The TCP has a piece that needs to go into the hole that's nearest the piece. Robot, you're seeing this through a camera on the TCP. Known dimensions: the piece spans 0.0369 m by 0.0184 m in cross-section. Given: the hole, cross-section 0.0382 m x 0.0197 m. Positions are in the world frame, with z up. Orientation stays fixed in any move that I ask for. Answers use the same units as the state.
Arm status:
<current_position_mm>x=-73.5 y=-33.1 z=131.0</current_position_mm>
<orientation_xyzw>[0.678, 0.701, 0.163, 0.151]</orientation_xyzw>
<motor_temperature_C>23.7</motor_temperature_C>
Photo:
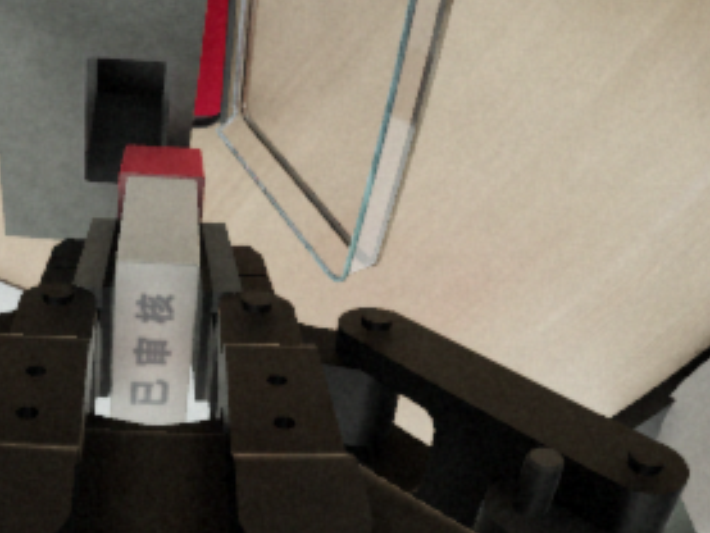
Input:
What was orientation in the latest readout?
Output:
[0.678, 0.701, 0.163, 0.151]
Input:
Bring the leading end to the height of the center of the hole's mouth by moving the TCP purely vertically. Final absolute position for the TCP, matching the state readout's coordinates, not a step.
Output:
x=-73.5 y=-33.1 z=120.7
